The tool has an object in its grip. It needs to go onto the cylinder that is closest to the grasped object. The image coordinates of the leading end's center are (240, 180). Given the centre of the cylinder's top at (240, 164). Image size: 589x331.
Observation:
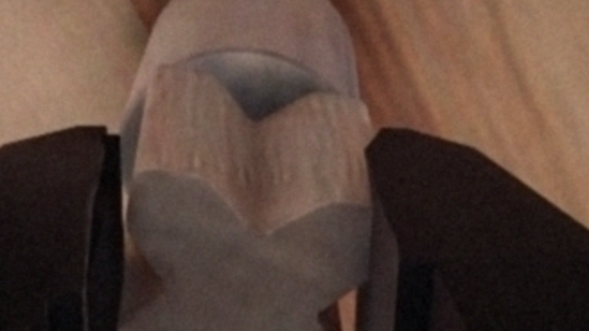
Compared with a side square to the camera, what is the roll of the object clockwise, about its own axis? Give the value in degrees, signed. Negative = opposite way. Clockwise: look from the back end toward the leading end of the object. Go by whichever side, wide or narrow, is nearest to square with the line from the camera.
12
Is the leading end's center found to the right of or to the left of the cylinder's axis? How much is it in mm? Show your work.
Leading end at (240, 180), cylinder at (240, 164)
Gap along the axis ≈ 3.5 mm
Pushed straight on, it lands at (241, 166)
Its miss has a component of 1.9 px to the right
Scale that way ≈ 8.62 px/mm
Offset = 1.9 / 8.62 = 0.2 mm
=> 0.2 mm right
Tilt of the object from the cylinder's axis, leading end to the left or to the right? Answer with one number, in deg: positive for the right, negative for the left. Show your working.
Leading end at (240, 180)
20 mm back along its center line: (241, 278)
If it were straight, that would be at (229, 280)
The difference has a component of 11.7 px to the right
At about 10.34 px/mm, that's 11.7 / 10.34 = 1.1 mm
Its back end leans asin(1.1 / 20) = 3° that way, so its leading end points to the left
=> -3
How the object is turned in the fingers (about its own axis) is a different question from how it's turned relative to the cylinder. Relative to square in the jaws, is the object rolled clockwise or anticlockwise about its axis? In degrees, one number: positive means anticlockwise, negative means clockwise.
-10
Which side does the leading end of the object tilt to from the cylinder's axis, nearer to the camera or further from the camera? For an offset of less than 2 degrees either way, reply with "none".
none
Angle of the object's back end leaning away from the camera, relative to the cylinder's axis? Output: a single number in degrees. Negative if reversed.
-1
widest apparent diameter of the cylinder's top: 250 px
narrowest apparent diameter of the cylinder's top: 220 px
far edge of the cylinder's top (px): (228, 269)
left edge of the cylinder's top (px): (114, 151)
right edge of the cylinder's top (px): (364, 178)
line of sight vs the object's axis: 28 degrees
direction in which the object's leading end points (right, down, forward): [-0.02, -0.47, 0.88]
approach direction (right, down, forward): [0.03, -0.48, 0.88]
